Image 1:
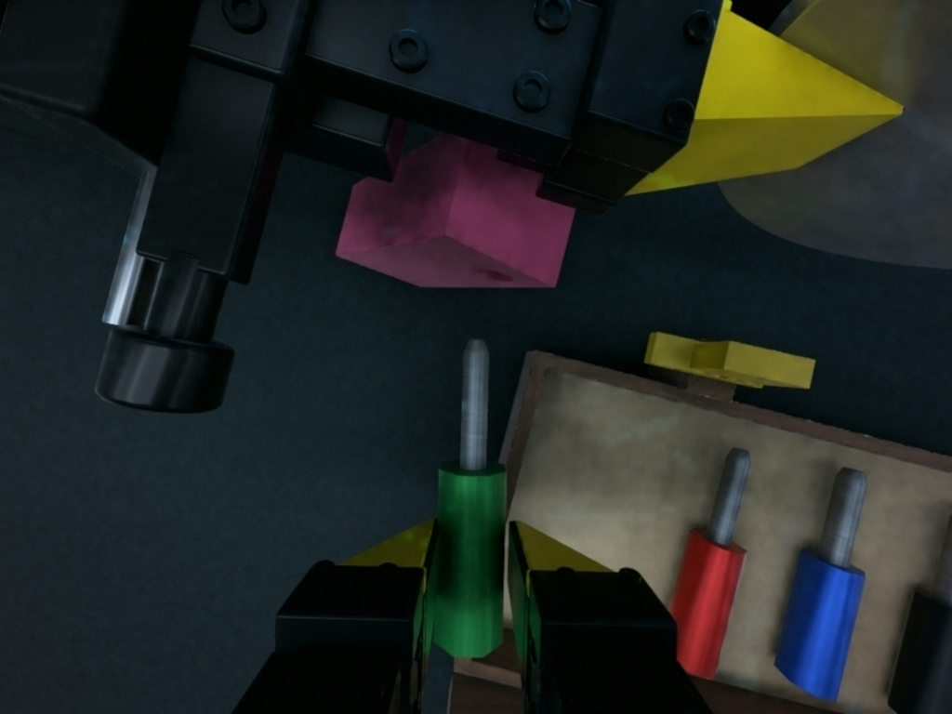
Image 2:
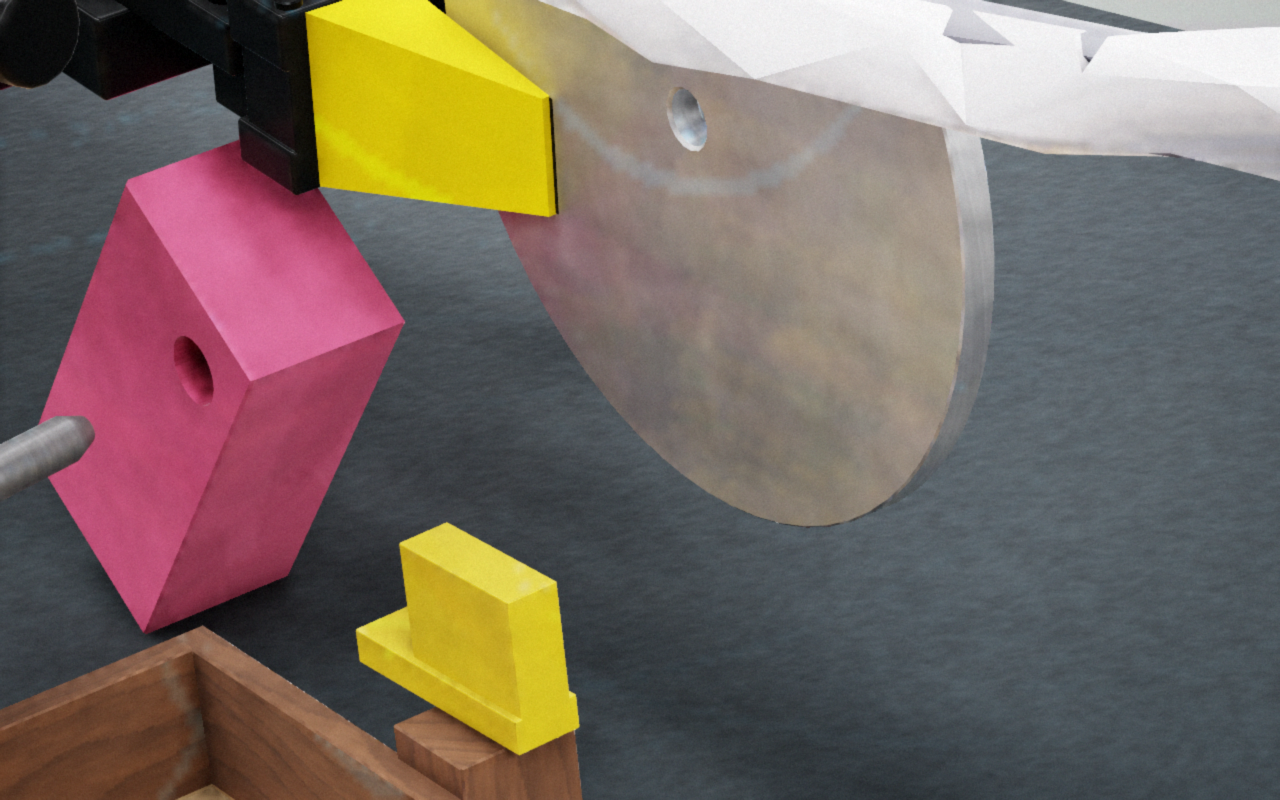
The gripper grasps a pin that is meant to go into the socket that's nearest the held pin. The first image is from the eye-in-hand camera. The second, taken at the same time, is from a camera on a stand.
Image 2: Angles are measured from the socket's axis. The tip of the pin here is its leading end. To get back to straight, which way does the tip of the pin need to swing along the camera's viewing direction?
Toward the camera
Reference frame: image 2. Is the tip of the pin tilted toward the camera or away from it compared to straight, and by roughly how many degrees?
Away from the camera, 12°
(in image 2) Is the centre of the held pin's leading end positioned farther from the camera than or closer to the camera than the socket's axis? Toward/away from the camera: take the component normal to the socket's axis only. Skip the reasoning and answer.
farther
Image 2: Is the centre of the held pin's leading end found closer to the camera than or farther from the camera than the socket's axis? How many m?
farther, 0.0016 m
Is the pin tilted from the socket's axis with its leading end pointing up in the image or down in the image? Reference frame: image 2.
up
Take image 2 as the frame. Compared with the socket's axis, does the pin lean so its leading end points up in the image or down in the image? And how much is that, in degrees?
up, 5°
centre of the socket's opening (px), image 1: (494, 275)
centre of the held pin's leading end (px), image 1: (476, 339)
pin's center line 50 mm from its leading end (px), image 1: (471, 521)
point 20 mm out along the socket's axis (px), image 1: (476, 347)
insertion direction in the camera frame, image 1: [0.25, -0.97, 0.01]
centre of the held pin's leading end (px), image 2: (85, 428)
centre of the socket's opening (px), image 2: (193, 371)
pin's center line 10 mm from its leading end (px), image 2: (33, 456)
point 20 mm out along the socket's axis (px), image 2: (71, 418)
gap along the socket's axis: 0.0178 m
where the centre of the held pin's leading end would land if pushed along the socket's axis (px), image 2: (194, 386)
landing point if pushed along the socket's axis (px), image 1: (492, 277)
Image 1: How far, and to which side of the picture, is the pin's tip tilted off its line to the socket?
13° to the left
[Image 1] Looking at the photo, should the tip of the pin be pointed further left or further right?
It should be pointed further right.
